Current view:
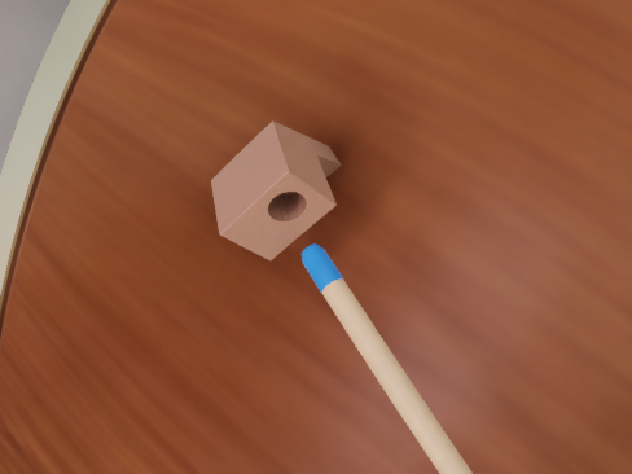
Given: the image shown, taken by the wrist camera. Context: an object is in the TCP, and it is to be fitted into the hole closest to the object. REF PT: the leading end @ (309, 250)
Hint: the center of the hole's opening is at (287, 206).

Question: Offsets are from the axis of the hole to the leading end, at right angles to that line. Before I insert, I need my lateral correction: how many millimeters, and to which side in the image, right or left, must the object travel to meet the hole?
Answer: 2.7 mm, left

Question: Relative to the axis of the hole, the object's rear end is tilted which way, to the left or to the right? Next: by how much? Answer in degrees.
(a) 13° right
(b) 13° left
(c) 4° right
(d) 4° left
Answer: a

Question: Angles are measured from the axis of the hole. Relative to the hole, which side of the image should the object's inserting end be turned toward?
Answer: Right

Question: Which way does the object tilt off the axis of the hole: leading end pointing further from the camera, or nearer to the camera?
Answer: Nearer

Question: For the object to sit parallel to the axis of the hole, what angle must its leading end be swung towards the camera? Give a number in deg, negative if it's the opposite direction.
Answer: -15

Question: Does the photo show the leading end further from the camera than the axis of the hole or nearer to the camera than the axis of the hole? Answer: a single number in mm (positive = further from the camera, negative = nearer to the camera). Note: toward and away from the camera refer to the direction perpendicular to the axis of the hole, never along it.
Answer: -1.0

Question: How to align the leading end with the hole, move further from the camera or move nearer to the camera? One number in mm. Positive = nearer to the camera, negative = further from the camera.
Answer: -1.0
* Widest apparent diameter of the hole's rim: 39 px
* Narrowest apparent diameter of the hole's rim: 28 px
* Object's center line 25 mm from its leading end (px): (351, 314)
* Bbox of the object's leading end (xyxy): [299, 242, 319, 257]
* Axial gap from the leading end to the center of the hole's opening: 22.9 mm
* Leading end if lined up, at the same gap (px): (302, 254)
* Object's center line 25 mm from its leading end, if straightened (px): (331, 313)
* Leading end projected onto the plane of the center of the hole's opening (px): (294, 202)
